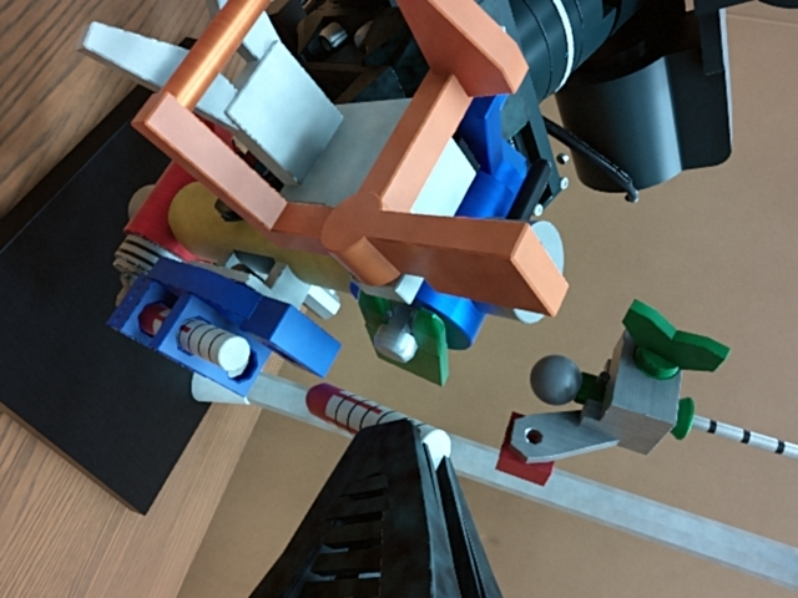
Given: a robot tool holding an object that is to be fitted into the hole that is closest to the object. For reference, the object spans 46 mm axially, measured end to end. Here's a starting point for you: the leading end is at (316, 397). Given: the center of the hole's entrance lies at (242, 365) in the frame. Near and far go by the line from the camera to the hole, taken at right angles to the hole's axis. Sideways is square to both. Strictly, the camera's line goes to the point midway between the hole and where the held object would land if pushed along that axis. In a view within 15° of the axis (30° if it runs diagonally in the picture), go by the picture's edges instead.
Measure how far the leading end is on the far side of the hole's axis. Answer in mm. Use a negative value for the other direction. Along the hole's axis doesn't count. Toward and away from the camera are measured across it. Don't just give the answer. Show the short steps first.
Leading end at (316, 397), hole at (242, 365)
Gap along the axis ≈ 34.7 mm
Pushed straight in, it lands at (238, 362)
Its miss has a component of 4.8 px nearer to the camera
Scale that way ≈ 2.65 px/mm
Offset = 4.8 / 2.65 = 1.8 mm
Answer: -1.8
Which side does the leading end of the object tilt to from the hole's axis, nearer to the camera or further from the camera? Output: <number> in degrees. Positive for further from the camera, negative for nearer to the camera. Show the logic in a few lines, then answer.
If it were straight, the object would be seen about 47° from end-on
It's seen about 35° from end-on
Its rear end leans 47 - 35 = 12° nearer to the camera, so its leading end points further from the camera
Answer: 12
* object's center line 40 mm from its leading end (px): (415, 443)
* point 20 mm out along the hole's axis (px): (284, 384)
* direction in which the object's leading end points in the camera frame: [-0.63, -0.11, 0.77]
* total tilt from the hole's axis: 12 degrees
